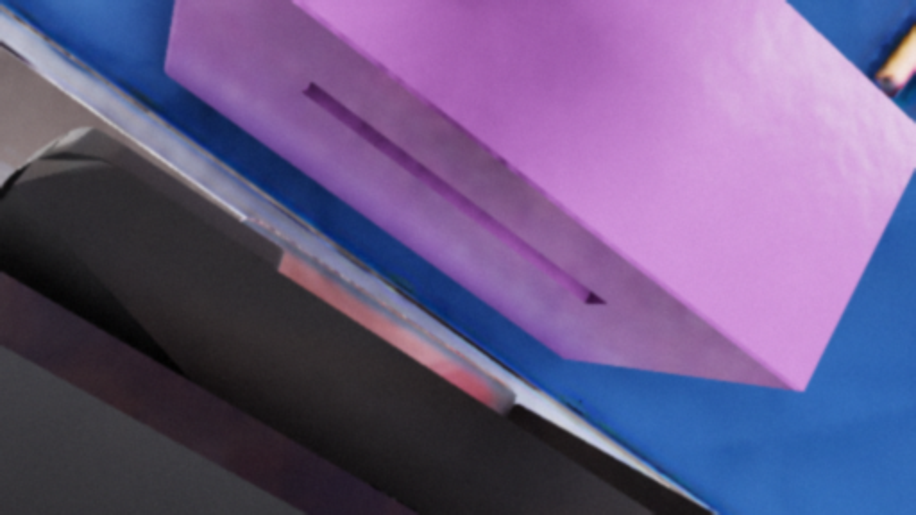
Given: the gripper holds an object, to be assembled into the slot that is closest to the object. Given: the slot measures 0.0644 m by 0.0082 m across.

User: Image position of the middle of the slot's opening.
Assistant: [459, 201]
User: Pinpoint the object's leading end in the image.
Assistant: [388, 307]
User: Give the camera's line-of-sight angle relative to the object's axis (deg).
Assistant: 82°
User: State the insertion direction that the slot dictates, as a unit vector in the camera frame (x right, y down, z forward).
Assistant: [0.52, -0.82, 0.23]
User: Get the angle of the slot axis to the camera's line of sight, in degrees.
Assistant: 73°
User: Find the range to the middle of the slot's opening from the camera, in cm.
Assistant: 15.4 cm
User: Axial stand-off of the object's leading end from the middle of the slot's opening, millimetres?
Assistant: 21.3 mm
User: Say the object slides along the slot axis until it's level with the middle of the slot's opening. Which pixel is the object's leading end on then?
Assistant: [452, 208]
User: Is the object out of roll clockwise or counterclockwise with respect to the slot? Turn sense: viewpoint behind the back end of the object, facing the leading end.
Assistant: Clockwise
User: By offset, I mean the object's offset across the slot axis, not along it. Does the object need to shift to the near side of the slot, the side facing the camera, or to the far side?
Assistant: near
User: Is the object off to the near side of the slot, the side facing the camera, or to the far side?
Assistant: far
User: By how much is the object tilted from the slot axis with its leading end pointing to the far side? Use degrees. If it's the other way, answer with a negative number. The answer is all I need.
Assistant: -1
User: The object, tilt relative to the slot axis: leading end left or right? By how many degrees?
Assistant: Left, 1°
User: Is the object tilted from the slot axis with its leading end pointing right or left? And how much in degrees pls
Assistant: Left, 1°
